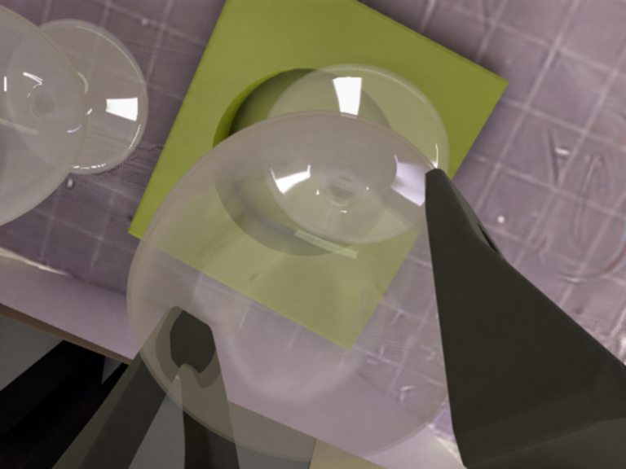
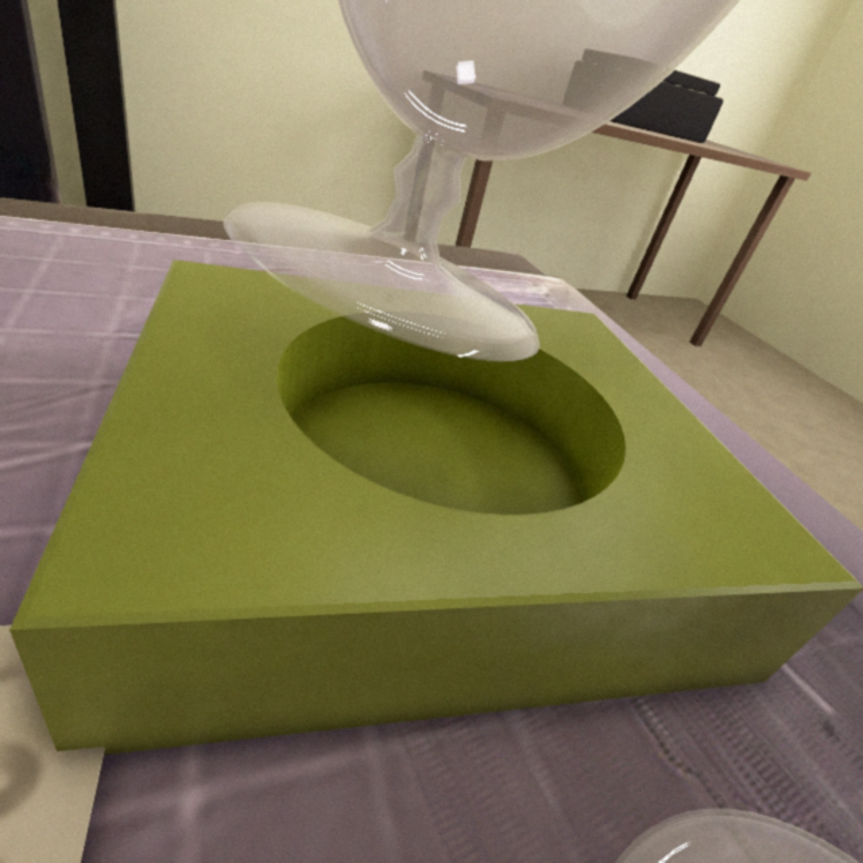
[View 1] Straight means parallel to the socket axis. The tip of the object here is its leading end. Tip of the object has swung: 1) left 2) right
2
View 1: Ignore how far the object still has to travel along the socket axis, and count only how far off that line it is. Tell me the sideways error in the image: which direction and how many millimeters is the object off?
Right, 20 mm
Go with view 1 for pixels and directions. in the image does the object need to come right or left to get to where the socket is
left
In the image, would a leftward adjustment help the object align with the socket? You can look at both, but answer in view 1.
Yes
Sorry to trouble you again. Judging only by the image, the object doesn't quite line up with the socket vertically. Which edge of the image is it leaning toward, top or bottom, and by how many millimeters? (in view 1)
Top, 6 mm
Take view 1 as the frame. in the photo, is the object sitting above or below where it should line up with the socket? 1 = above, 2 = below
1
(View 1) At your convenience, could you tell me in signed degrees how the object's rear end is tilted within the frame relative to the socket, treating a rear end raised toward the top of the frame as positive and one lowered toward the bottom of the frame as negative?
-11°
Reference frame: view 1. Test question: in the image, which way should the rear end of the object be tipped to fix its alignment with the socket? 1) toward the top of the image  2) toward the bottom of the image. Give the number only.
1
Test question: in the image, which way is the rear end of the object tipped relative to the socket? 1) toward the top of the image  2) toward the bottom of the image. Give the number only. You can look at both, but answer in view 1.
2
